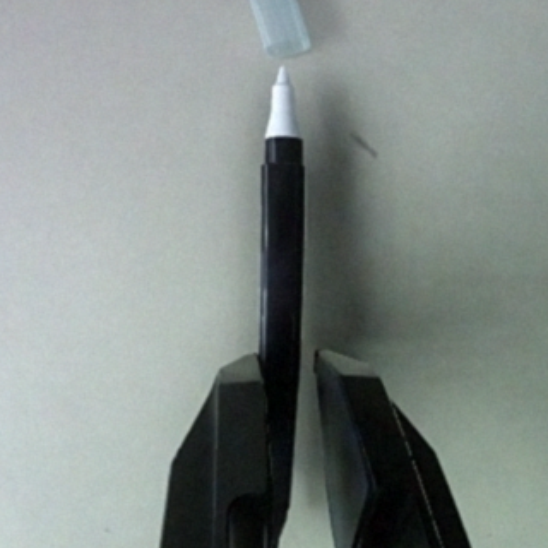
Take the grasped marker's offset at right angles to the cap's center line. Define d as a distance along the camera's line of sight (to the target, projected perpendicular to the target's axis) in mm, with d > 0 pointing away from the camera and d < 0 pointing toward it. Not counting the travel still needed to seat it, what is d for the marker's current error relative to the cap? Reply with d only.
-4.5
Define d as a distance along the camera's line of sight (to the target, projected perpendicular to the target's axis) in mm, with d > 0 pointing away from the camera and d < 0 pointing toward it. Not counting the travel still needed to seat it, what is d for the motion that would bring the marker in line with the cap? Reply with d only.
4.5
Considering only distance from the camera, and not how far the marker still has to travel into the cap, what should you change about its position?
Move it farther from the camera
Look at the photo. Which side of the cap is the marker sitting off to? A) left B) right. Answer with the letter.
A
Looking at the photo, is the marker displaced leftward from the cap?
Yes
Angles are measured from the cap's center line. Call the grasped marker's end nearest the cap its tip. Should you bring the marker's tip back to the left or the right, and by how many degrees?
The left, 14°
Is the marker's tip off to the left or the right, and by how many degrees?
The right, 14°
